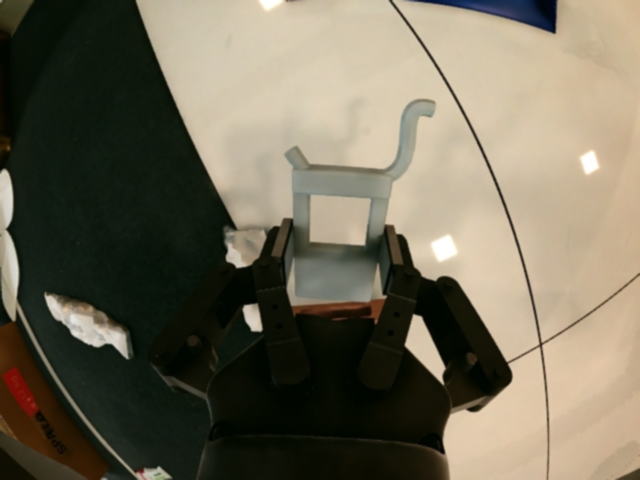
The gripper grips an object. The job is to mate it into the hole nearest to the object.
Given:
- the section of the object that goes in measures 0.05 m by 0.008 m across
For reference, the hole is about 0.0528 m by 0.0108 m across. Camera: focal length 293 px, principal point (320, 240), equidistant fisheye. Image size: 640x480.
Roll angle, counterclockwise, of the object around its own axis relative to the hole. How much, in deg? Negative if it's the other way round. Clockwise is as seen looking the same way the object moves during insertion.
+1

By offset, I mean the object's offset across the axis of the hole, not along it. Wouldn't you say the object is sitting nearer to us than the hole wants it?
Yes

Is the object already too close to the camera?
Yes

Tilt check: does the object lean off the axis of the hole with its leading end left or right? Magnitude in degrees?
left, 14°

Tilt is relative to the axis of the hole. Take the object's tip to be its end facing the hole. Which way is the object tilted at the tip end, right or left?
Left

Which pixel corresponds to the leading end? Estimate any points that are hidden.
(332, 297)

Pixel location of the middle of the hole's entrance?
(334, 312)

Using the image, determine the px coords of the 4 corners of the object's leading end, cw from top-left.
(296, 290), (369, 295), (370, 303), (294, 298)

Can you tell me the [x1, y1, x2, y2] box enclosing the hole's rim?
[298, 304, 371, 320]

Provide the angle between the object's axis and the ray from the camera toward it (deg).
44°

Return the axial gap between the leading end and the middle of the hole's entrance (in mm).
19 mm

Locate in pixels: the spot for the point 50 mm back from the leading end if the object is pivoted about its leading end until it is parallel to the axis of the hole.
(316, 237)

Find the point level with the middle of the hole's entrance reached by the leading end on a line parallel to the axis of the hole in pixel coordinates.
(337, 314)
